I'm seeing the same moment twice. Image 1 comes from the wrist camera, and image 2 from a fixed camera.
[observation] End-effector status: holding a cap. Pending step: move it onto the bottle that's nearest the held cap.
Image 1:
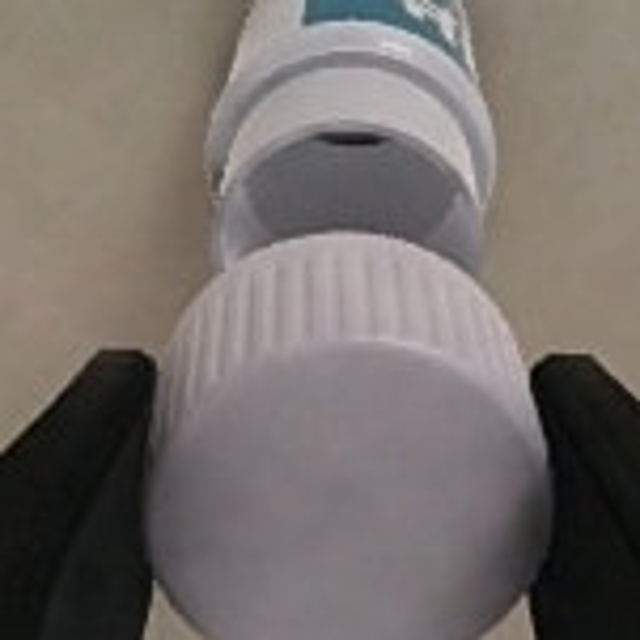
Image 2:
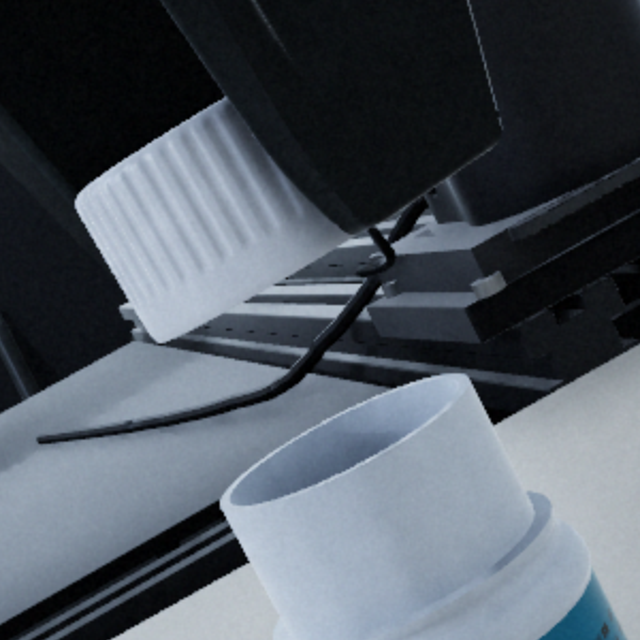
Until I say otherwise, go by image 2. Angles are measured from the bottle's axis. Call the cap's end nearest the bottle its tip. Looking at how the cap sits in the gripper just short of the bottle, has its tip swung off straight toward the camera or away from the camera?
Its tip has swung 2° toward the camera.
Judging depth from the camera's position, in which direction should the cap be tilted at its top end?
Toward the camera's position
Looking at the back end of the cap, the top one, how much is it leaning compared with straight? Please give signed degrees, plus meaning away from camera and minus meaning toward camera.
+2°
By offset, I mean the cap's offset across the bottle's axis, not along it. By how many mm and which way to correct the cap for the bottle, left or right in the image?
4.5 mm left
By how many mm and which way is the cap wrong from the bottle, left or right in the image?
4.5 mm right
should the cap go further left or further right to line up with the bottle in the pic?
further left
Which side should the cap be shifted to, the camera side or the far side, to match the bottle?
The camera side, 2.6 mm.
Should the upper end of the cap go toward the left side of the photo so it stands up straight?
No
